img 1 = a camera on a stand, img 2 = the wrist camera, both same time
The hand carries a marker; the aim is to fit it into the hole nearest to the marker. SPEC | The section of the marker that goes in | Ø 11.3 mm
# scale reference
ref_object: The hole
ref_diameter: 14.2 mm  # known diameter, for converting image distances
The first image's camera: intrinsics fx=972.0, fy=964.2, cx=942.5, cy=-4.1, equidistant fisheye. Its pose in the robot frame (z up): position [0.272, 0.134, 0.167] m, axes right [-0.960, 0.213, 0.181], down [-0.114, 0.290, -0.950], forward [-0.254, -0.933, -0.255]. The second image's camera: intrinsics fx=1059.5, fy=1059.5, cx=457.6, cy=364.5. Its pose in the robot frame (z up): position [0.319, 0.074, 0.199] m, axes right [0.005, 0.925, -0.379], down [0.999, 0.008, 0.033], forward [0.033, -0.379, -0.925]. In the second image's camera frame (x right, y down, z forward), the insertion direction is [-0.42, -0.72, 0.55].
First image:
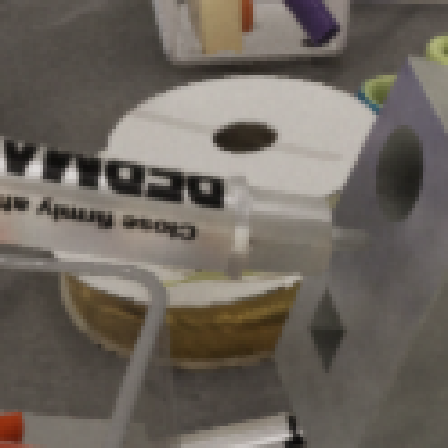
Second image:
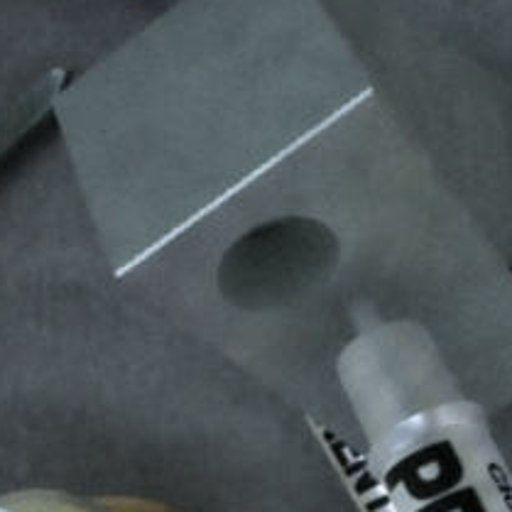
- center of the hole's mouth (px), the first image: (398, 174)
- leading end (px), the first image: (370, 242)
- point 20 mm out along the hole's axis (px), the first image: (275, 151)
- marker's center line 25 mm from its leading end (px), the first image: (209, 223)
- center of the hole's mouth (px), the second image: (279, 266)
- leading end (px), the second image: (356, 299)
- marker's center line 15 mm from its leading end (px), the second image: (405, 398)
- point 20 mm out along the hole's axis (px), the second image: (345, 398)
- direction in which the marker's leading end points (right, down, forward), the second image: [-0.41, -0.76, 0.49]
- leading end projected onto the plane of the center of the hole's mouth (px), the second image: (350, 288)
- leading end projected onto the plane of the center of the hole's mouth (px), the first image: (381, 243)
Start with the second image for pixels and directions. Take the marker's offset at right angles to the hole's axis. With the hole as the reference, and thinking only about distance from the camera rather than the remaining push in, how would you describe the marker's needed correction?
Closer to the camera
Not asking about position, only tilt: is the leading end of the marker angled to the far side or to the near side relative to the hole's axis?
near side
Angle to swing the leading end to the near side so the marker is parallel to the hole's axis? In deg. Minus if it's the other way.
-4
